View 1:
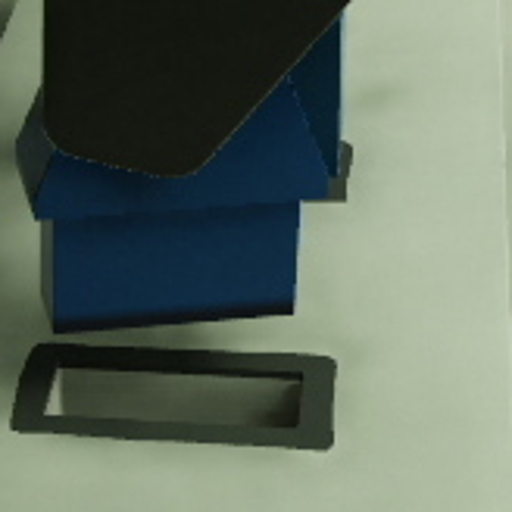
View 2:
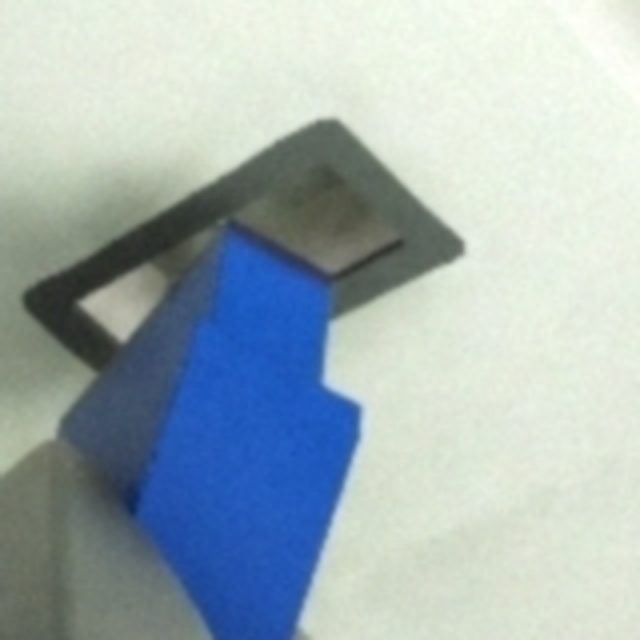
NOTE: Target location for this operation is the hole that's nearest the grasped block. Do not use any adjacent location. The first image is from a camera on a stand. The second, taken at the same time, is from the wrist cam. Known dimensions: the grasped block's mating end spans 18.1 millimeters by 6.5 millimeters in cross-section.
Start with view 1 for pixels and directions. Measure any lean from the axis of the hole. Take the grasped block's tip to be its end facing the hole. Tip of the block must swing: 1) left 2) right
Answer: 2

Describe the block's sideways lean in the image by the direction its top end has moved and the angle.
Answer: Right, 2°

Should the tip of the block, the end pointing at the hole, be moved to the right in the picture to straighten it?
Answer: Yes

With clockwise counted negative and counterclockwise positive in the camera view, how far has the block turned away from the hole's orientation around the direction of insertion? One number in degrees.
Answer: +18°

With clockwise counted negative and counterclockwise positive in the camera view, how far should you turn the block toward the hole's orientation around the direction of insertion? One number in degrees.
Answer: -18°

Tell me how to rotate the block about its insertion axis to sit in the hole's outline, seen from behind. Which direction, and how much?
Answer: Clockwise, 18 degrees

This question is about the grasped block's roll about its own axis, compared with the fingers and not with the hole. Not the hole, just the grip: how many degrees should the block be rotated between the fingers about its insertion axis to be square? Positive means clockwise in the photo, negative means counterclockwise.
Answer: 13°

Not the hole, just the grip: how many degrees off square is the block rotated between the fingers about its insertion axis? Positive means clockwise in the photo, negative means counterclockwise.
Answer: -13°

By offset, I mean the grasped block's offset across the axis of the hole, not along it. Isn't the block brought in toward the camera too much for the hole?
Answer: No

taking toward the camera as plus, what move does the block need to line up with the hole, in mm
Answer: +1.8 mm

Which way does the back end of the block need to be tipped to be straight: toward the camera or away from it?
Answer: The back end needs to be tipped toward the camera.

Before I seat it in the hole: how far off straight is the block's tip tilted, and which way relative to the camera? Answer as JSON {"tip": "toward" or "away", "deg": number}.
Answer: {"tip": "toward", "deg": 3}
